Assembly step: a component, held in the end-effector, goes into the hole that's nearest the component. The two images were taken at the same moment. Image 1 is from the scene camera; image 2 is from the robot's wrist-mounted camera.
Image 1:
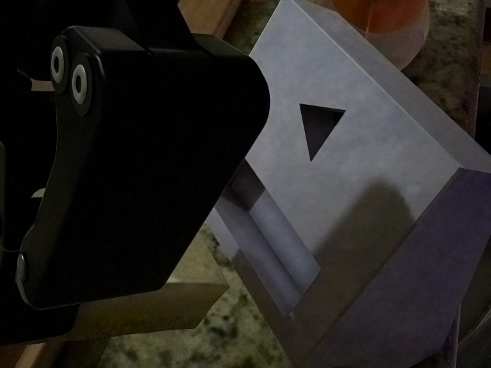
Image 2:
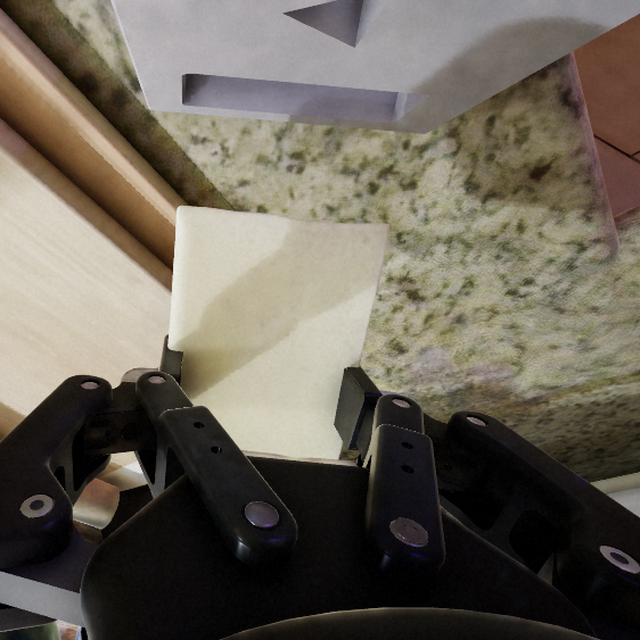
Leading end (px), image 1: (173, 227)
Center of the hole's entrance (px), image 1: (254, 220)
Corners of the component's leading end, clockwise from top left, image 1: (149, 138), (233, 282), (199, 330), (124, 184)
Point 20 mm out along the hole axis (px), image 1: (212, 217)
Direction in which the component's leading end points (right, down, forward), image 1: [0.76, 0.07, 0.65]
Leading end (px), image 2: (277, 216)
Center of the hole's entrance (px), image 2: (295, 100)
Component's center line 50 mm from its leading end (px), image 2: (258, 354)
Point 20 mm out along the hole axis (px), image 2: (285, 168)
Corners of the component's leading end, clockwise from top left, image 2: (177, 204), (392, 223), (364, 227), (179, 211)
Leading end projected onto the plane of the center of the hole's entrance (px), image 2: (294, 106)
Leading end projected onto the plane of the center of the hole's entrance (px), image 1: (249, 231)
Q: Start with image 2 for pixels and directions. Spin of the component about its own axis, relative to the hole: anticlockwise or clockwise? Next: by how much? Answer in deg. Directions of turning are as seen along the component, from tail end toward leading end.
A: Clockwise, 1 degree
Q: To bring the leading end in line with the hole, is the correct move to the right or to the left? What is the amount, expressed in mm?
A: Right, 0.1 mm
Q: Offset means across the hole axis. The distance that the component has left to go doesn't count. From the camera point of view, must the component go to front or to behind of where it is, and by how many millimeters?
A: To front, 5.1 mm
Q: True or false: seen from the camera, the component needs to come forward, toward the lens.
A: True
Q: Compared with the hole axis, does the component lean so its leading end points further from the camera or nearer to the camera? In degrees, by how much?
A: Nearer, 1 degree
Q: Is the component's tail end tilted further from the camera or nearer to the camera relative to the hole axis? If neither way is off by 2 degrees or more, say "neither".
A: neither
